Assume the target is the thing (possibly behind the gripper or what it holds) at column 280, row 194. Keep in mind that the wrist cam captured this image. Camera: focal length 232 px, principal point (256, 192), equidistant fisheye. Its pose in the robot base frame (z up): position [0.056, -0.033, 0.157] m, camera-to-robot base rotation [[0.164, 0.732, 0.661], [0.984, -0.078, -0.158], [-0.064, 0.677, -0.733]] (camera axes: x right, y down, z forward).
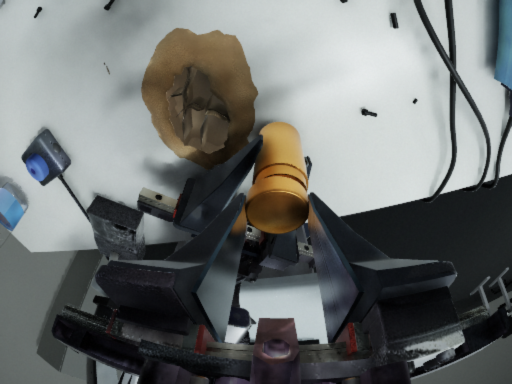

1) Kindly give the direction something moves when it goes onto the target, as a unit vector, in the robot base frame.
[0.00, 0.00, -1.00]

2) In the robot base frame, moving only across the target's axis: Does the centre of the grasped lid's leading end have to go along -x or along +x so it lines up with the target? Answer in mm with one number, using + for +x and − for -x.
1.7

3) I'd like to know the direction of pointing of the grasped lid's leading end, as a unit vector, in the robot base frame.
[0.03, -0.01, -1.00]

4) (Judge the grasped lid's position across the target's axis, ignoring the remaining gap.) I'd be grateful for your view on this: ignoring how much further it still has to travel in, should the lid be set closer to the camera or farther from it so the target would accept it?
farther

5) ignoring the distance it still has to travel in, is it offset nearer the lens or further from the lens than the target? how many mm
nearer the lens, 1.5 mm
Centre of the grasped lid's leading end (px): (277, 200)
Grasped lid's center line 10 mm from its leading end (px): (277, 214)
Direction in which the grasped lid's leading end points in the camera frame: [0.06, -0.65, 0.75]
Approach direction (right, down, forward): [0.06, -0.68, 0.73]
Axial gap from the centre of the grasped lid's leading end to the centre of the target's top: 6.3 mm
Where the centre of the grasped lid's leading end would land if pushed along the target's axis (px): (277, 192)
